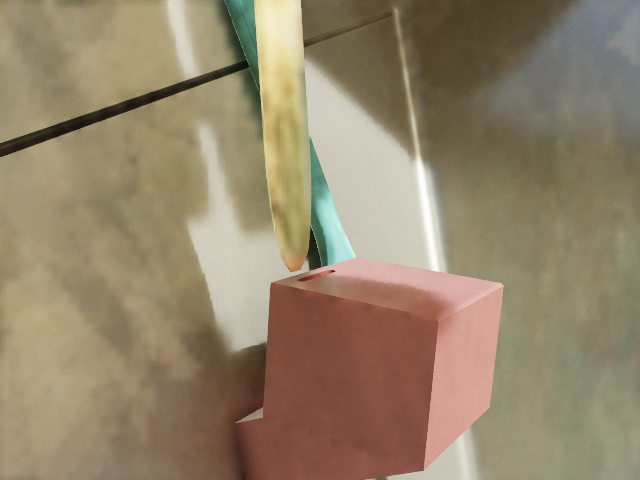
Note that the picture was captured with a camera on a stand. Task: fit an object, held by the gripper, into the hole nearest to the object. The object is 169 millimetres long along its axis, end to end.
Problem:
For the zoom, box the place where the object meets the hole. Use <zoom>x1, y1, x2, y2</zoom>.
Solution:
<zoom>100, 0, 440, 340</zoom>
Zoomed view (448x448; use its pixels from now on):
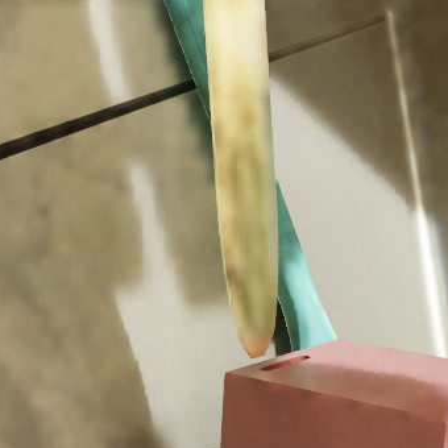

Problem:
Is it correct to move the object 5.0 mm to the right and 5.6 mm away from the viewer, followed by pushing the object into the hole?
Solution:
No. Swing the object's rear end 7° to the right and 8° toward the viewer, pivoting on its leading end. Then make that move, and guide it straight in.

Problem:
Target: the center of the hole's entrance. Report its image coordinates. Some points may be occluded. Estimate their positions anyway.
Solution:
(285,363)

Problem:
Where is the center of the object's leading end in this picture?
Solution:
(257,357)

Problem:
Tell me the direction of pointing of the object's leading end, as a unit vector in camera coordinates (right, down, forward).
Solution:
[0.05, 1.00, 0.05]

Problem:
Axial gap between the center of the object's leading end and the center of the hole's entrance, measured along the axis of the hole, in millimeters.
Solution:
2.0 mm

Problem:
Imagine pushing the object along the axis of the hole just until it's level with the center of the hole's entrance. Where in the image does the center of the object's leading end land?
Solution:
(256,368)

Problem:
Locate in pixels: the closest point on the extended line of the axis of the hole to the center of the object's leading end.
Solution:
(286,352)
